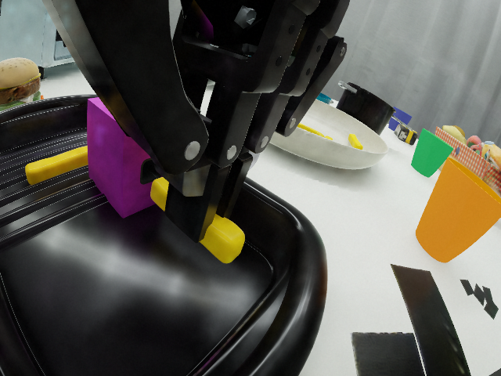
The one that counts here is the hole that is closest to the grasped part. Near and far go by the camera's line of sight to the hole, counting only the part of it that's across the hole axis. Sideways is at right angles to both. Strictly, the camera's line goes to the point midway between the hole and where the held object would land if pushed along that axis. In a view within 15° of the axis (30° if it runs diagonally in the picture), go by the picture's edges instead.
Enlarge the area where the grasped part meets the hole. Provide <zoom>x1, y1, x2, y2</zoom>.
<zoom>90, 120, 190, 220</zoom>
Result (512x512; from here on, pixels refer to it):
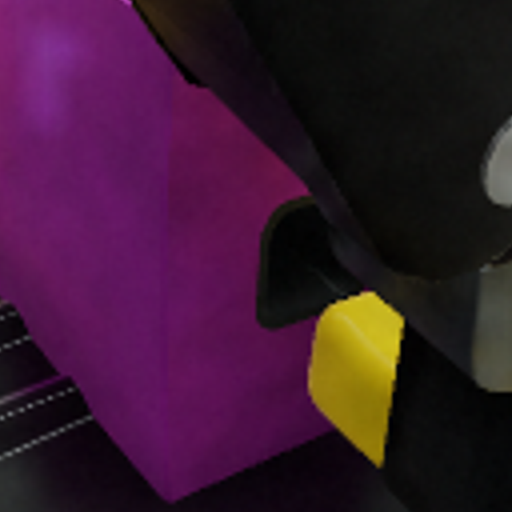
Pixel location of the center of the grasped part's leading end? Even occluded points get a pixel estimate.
(342,331)
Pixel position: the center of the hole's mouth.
(317,256)
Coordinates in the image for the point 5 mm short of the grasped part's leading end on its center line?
(373,357)
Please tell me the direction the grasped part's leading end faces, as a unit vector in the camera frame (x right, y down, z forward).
[-0.79, -0.51, 0.34]
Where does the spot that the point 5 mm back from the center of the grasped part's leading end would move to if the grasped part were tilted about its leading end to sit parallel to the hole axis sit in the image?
(373,357)
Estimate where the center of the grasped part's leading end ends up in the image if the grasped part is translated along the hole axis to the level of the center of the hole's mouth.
(287,282)
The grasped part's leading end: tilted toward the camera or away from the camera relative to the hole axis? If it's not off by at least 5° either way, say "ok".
ok
